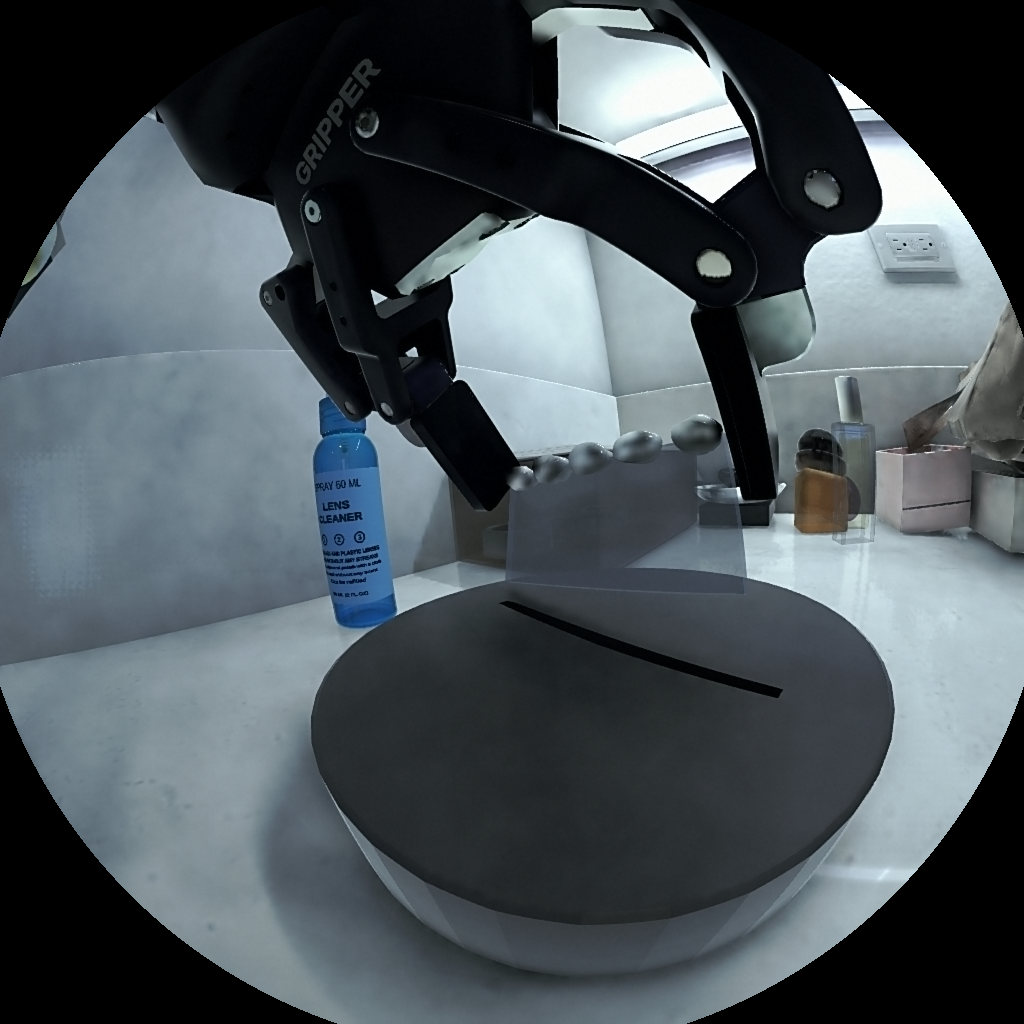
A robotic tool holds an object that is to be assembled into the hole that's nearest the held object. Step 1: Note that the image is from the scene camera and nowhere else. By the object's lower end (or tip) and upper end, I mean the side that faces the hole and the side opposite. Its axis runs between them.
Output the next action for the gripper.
Tilt the object's upper end 11° toward the camera, pivoting on its lower end. Shift the object 1.6 mm right and 14.6 mm toward the camera. Then guide it straight in.
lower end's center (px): x=595, y=590
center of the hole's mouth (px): x=603, y=640
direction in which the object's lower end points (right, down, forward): [0.05, 1.00, -0.08]
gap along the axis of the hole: 6.6 mm
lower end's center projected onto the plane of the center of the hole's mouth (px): x=596, y=615
